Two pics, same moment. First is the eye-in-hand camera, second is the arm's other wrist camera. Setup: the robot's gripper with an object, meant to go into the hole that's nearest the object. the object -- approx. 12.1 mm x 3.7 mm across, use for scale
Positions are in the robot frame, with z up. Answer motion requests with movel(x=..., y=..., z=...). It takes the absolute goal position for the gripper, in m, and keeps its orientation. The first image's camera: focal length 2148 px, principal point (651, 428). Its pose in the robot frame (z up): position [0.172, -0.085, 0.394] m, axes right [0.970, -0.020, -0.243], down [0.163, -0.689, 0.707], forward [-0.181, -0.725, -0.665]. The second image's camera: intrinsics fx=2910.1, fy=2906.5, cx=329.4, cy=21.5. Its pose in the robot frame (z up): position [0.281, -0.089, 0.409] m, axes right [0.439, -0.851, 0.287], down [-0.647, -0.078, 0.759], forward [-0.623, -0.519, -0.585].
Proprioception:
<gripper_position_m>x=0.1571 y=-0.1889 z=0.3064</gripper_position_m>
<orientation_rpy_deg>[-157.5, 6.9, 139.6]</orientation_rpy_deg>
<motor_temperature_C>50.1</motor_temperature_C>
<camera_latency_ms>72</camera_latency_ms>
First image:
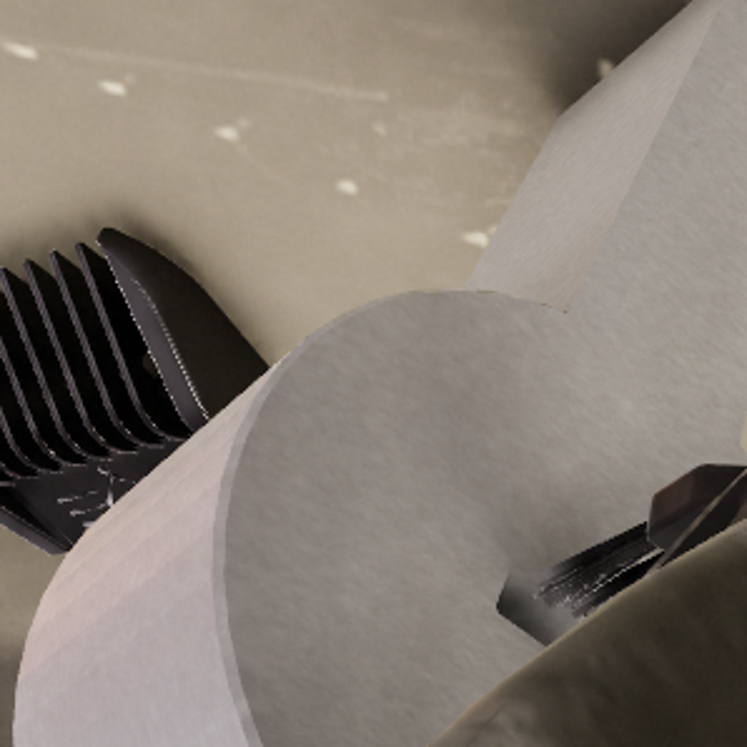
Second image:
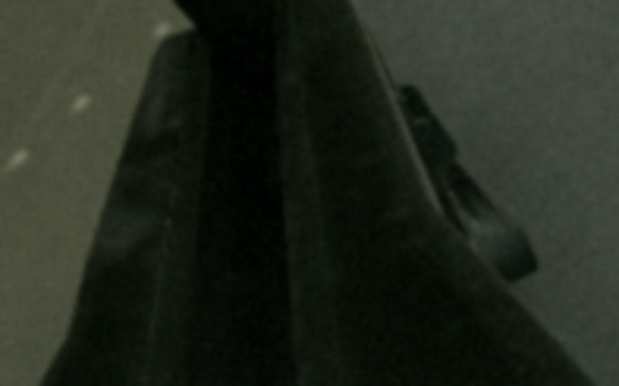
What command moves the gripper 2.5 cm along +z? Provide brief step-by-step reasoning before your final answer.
Now at x=0.1571 y=-0.1889 z=0.3064
Move by x=0.0000 y=0.0000 z=0.0250
x: 0.1571 + 0.0000 = 0.1571
y: -0.1889 + 0.0000 = -0.1889
z: 0.3064 + 0.0250 = 0.3314
Answer: movel(x=0.1571, y=-0.1889, z=0.3314)
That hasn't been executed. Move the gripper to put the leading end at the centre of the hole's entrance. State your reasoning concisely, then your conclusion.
Now at x=0.1571 y=-0.1889 z=0.3064
Move by x=-0.0021 y=-0.0020 z=0.0001
x: 0.1571 - 0.0021 = 0.1550
y: -0.1889 - 0.0020 = -0.1909
z: 0.3064 + 0.0001 = 0.3065
Answer: movel(x=0.1550, y=-0.1909, z=0.3065)
